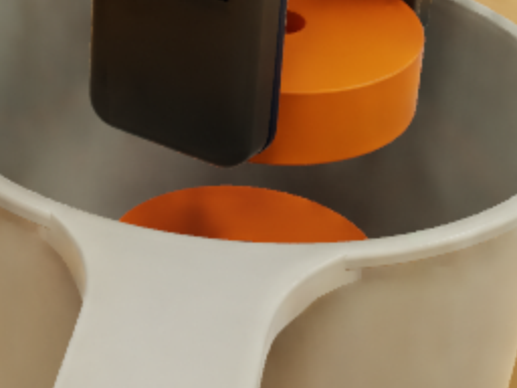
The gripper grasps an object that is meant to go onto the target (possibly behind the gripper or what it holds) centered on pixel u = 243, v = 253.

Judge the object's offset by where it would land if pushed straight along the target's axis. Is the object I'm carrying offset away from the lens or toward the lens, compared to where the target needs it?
It's offset toward the lens.

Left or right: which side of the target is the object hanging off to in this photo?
right

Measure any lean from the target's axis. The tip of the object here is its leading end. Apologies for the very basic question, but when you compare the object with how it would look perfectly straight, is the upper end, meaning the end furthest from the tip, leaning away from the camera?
No

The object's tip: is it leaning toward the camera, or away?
away
